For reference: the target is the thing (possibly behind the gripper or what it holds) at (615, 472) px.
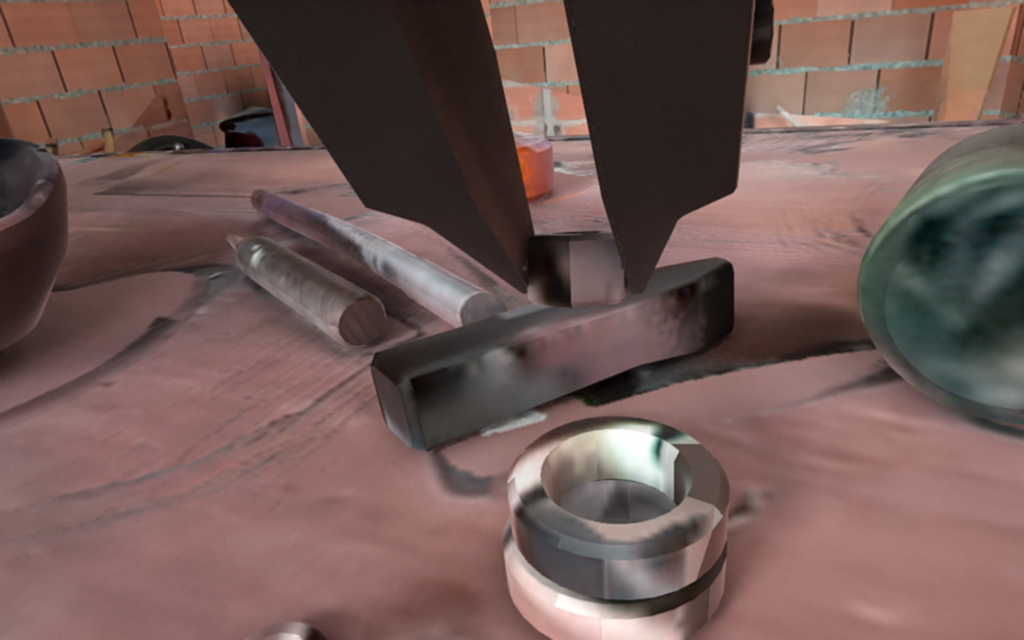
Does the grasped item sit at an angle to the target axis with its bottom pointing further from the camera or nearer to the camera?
nearer

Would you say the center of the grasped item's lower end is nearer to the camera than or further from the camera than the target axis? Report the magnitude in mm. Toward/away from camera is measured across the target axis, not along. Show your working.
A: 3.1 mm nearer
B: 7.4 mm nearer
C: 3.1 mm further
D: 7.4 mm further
Bottom at [579, 300], target at [615, 472]
Gap along the axis ≈ 33.9 mm
Pushed straight in, it lands at [589, 483]
Its miss has a component of 11.5 px nearer to the camera
Scale that way ≈ 3.72 px/mm
Offset = 11.5 / 3.72 = 3.1 mm
So: A
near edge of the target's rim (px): [619, 523]
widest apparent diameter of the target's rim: 149 px
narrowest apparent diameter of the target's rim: 92 px
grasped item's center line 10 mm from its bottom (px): [577, 232]
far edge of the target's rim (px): [612, 430]
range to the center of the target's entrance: 11.7 cm
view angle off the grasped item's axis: 82°
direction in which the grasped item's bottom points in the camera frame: [0.04, 0.98, 0.17]
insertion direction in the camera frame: [0.09, 0.91, 0.41]
